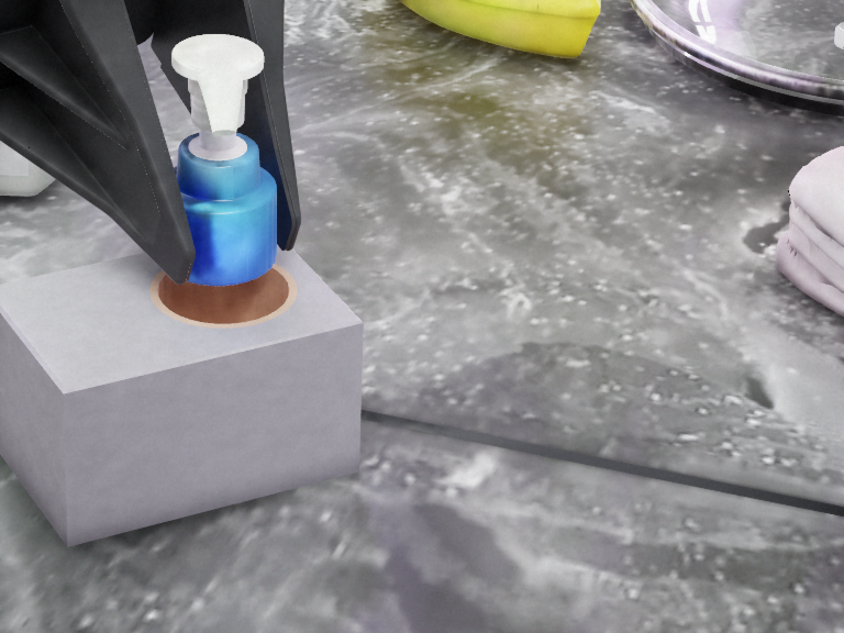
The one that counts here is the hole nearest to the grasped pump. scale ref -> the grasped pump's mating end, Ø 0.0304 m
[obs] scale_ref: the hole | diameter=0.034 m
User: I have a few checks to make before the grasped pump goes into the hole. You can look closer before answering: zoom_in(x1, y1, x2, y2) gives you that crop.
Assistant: zoom_in(20, 0, 410, 390)
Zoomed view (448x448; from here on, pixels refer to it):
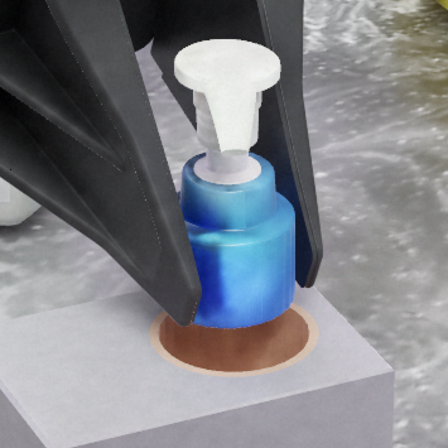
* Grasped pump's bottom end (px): (227, 296)
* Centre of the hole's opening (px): (233, 332)
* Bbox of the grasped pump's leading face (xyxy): [159, 263, 294, 330]
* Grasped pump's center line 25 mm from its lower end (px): (227, 197)
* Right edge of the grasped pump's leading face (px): (295, 296)
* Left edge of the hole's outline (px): (157, 332)
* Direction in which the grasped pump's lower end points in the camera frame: [-0.04, 0.86, 0.51]
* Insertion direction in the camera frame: [-0.03, 0.86, 0.51]
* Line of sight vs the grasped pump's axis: 60°
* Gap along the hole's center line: 8.1 mm
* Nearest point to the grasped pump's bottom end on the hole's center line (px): (234, 301)
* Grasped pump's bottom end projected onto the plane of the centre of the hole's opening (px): (227, 327)
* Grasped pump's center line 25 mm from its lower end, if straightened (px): (227, 197)
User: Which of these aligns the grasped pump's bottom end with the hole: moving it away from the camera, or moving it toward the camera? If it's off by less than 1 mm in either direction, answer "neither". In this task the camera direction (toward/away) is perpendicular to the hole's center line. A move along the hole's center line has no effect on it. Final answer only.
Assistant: Toward
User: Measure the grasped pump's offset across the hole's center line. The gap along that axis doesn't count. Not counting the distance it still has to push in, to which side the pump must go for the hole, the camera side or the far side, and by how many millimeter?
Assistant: To the camera side, 2.4 mm.
